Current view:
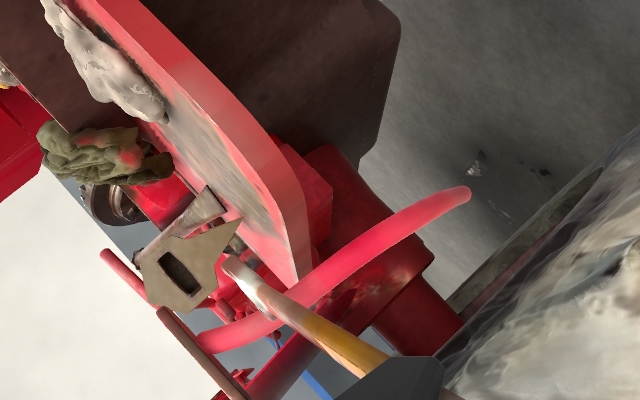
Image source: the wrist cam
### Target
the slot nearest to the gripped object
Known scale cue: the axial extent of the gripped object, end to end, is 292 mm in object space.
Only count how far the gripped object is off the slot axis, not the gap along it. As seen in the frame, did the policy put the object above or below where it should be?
Above

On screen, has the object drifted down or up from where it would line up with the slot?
Up

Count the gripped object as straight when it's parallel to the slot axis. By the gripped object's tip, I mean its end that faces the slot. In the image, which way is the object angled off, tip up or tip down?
Tip up

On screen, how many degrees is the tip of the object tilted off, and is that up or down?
3°, up

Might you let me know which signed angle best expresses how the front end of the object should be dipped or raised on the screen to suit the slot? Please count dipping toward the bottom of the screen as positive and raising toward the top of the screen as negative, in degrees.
+3°

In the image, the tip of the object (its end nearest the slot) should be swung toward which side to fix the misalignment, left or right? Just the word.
right

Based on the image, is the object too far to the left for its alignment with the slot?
No

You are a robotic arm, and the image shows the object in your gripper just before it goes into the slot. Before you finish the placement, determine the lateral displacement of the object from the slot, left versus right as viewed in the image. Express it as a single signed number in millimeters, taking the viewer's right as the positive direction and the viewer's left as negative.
+28 mm
